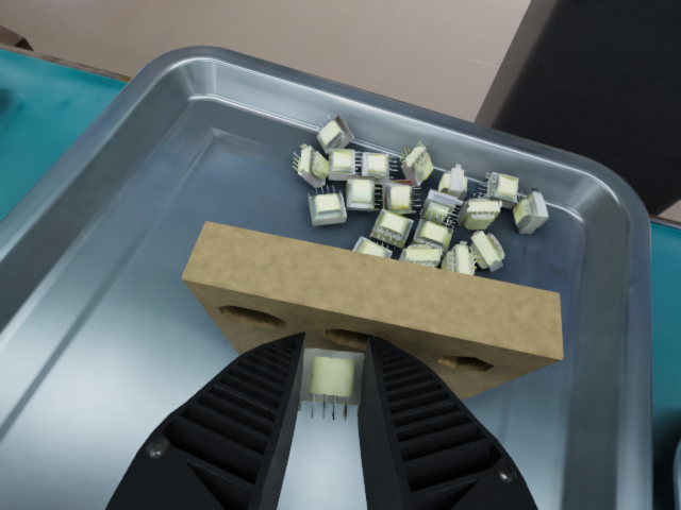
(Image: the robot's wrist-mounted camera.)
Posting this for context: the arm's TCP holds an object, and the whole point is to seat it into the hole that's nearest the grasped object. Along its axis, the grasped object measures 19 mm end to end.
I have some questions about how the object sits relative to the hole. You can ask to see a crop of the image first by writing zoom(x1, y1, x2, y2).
zoom(230, 280, 420, 470)
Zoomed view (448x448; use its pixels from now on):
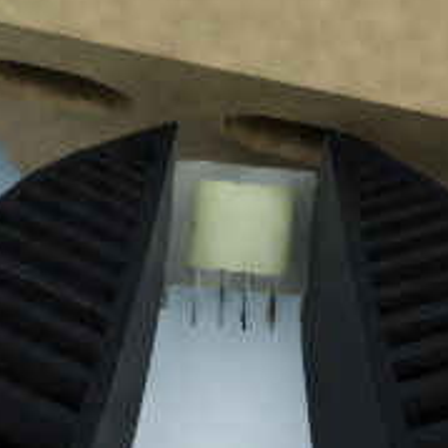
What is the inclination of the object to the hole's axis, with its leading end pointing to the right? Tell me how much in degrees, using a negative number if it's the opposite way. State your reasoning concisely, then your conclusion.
Leading end at [246, 166]
10 mm back along its center line: [238, 249]
If it were straight, that would be at [229, 247]
The difference has a component of 9.4 px to the right
At about 8.13 px/mm, that's 9.4 / 8.13 = 1.2 mm
Its rear end leans asin(1.2 / 10) = 7° that way, so its leading end points to the left
Final answer: -7
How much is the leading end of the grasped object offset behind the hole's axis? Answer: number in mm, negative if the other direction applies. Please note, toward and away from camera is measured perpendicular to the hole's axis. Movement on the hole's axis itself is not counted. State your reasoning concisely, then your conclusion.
Leading end at [246, 166], hole at [301, 142]
Gap along the axis ≈ 3.6 mm
Pushed straight in, it lands at [251, 139]
Its miss has a component of 6.6 px away from the viewer
Scale that way ≈ 2.18 px/mm
Offset = 6.6 / 2.18 = 3.0 mm
Final answer: 3.0
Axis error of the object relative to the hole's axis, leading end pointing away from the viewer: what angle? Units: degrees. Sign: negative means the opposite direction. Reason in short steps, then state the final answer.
If it were straight, the object would be seen about 76° from end-on
It's seen about 87° from end-on
Its rear end leans 87 - 76 = 11° away from the viewer, so its leading end points toward the viewer
Final answer: -11
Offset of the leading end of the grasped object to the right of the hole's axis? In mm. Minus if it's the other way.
-6.2
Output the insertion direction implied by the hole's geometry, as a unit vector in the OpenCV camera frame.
[0.20, -0.87, 0.46]
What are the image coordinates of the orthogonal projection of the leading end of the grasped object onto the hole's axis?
[295, 171]
